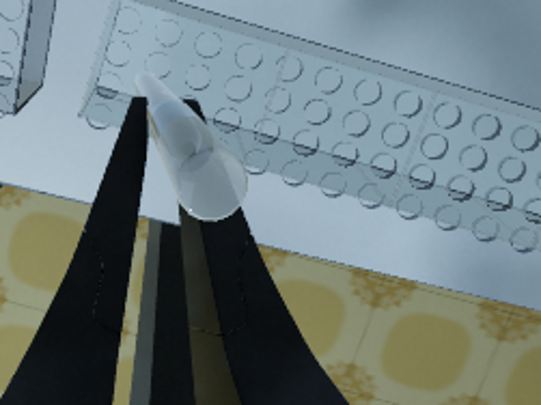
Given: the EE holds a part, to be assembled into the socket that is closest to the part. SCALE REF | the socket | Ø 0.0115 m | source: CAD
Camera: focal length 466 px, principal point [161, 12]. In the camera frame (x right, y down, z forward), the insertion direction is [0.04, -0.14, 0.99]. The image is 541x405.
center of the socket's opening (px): [158, 65]
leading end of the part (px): [145, 82]
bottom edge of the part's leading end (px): [145, 94]
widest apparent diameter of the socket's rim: 26 px
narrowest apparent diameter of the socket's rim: 25 px
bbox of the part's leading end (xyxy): [134, 70, 157, 93]
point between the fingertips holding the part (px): [158, 103]
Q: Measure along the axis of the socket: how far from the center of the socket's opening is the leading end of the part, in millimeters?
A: Hard to tell from nearly end-on: roughly 11 to 33 mm. A look from the side would settle it.
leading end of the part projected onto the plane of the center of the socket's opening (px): [148, 70]
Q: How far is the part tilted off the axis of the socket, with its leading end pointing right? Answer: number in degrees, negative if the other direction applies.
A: -8
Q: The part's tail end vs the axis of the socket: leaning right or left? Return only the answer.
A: right
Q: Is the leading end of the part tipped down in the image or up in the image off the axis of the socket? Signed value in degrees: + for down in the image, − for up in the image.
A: 10
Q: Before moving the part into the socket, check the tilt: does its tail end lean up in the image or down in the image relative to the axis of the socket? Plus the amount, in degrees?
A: up, 10°
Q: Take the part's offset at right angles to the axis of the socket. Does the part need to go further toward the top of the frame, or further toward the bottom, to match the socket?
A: Further toward the top
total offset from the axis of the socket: 4.8 mm
